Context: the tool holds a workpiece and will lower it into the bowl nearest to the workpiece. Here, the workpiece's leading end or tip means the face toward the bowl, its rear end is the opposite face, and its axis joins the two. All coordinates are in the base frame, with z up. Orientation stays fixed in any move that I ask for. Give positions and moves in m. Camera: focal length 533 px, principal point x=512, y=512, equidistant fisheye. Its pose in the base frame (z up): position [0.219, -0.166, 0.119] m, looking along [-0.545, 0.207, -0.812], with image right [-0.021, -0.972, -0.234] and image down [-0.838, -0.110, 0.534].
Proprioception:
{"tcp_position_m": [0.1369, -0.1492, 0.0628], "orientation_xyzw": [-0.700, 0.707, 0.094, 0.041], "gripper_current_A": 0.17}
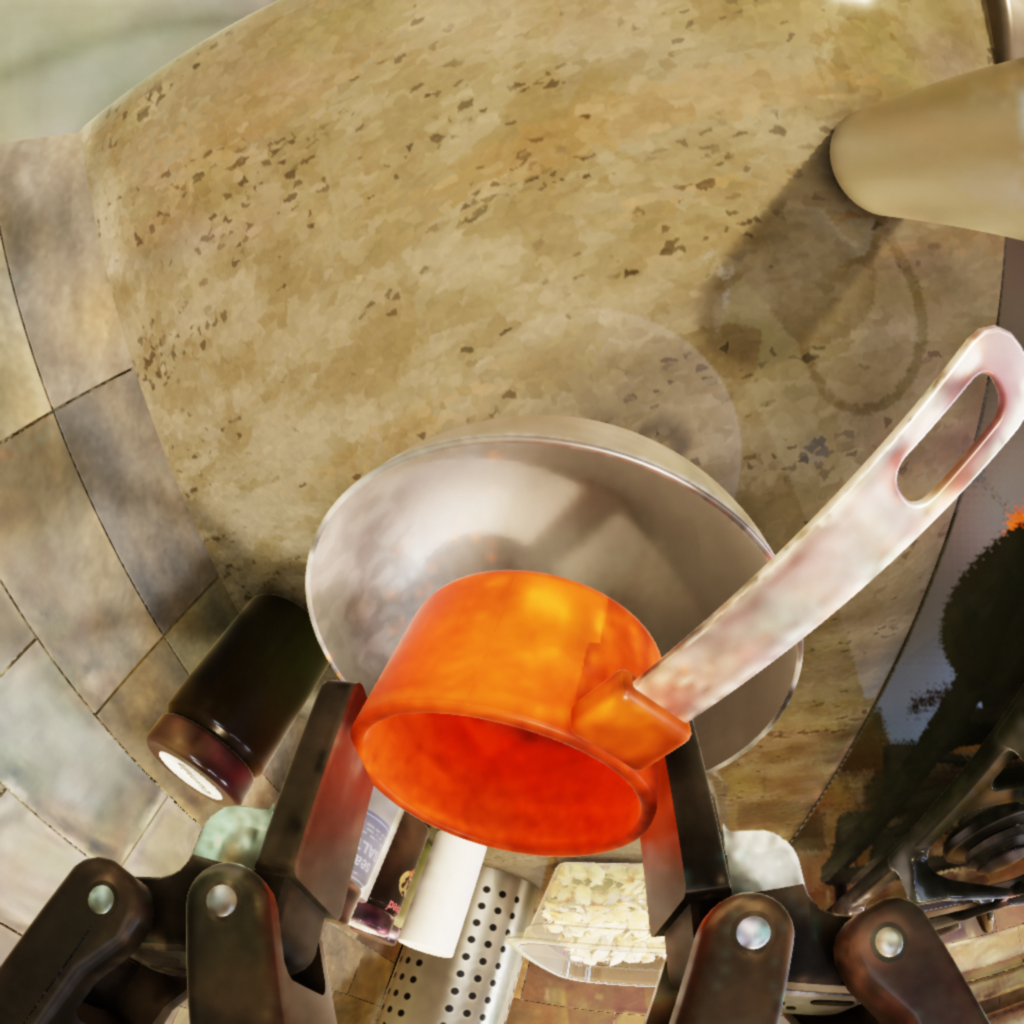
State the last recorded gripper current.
0.17 A
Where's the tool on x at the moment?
0.1369 m
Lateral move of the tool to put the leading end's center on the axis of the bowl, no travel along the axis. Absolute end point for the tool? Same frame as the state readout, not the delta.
[0.1210, -0.1478, 0.0628]
